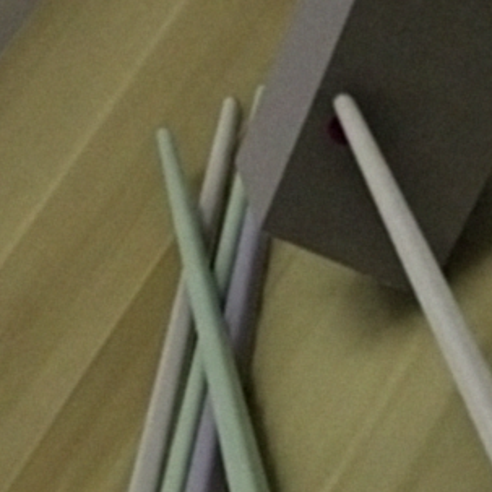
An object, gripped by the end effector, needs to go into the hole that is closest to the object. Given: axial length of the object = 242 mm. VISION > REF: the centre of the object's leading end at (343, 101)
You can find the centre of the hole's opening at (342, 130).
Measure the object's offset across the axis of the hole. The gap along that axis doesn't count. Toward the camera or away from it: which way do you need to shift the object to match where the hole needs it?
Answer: Away

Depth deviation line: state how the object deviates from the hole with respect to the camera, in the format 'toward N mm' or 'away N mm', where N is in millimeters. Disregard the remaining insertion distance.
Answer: toward 5 mm

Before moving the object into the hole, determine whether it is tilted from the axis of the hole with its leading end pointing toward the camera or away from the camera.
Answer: toward

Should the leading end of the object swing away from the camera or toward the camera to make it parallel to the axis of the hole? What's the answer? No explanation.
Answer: away
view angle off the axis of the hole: 24°
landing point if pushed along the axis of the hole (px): (341, 98)
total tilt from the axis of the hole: 9°
